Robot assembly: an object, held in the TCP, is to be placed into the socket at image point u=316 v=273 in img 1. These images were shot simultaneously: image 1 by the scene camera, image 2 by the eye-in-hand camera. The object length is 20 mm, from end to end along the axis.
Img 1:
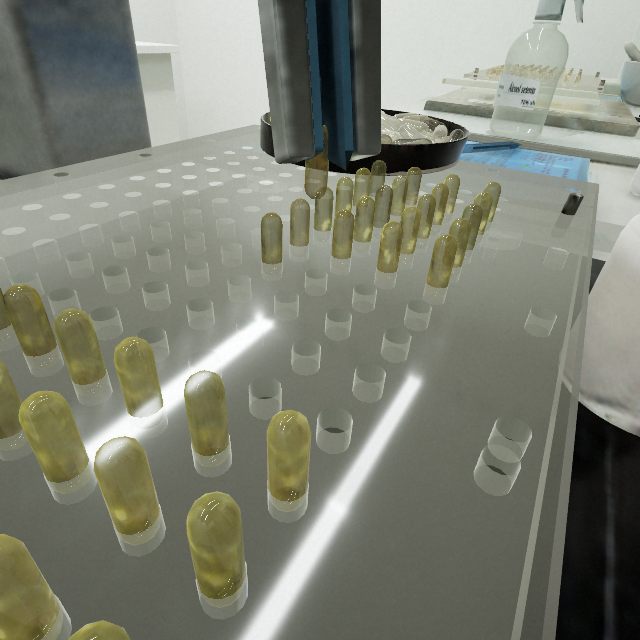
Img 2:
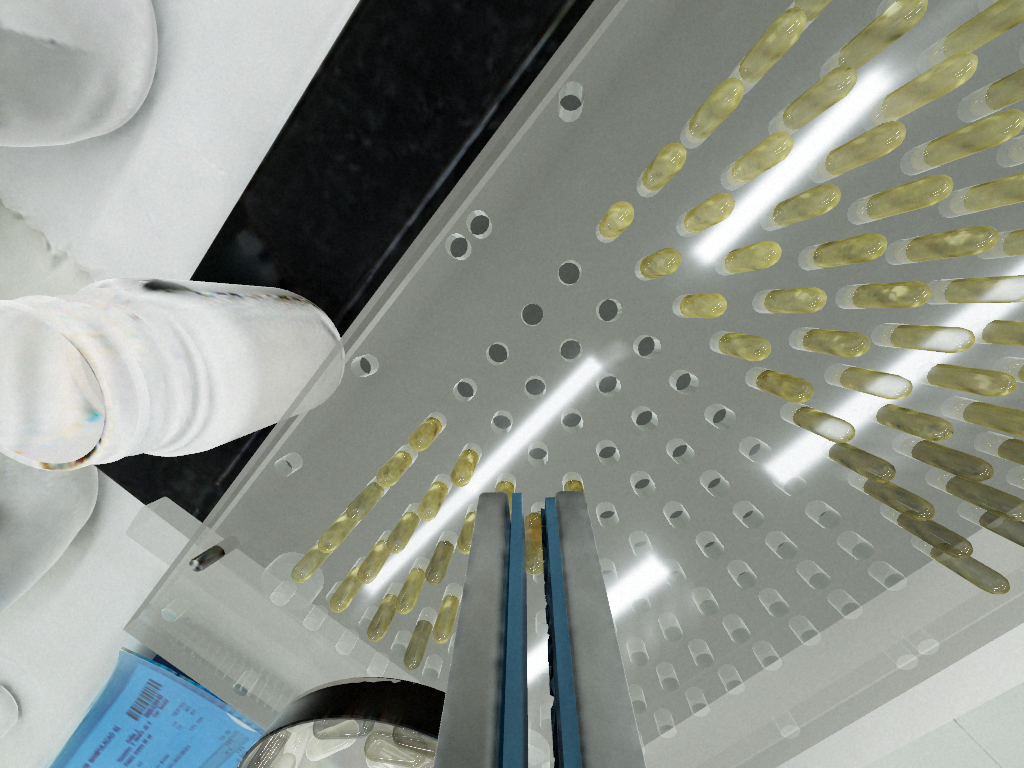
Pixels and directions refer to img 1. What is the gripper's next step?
Swing the object's back end 3 degrees to the far side, pivoting on its leading end. Move the object 1.5 mm right and 8.5 mm to the near side. Then push it straight in.
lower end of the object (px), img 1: (315, 198)
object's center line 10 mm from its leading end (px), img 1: (317, 162)
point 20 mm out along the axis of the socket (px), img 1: (320, 205)
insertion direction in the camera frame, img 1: [-0.05, 0.83, 0.56]
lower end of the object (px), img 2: (534, 517)
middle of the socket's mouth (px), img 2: (537, 457)
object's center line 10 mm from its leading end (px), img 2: (534, 541)
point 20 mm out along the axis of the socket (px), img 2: (537, 490)
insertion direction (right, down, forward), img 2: [0.08, -0.22, 0.97]
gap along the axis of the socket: 18.8 mm
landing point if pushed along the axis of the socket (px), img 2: (535, 482)
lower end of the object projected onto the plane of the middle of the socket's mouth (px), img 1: (312, 260)
